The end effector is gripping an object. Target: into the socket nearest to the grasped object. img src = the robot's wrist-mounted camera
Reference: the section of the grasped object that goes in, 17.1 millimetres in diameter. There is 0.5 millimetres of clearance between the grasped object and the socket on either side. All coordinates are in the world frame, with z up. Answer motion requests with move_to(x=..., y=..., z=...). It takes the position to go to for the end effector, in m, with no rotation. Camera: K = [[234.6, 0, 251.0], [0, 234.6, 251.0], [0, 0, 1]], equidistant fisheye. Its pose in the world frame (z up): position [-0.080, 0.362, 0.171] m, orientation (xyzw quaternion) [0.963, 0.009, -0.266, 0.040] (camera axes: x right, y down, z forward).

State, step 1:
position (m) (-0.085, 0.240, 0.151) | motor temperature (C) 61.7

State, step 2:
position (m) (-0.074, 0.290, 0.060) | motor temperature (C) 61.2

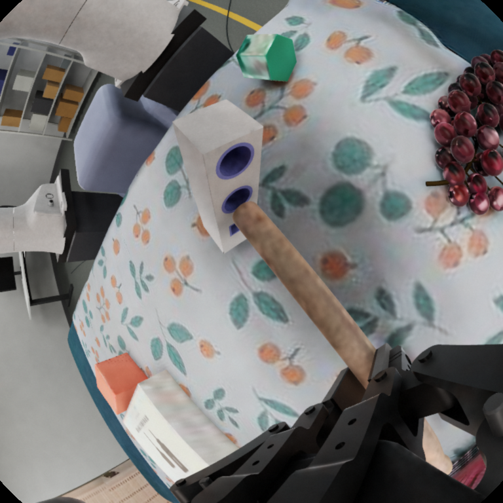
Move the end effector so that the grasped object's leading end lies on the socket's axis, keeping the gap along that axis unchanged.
move_to(x=-0.072, y=0.291, z=0.061)
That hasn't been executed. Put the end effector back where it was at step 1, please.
move_to(x=-0.085, y=0.240, z=0.151)
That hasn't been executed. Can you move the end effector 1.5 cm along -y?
move_to(x=-0.074, y=0.275, z=0.060)
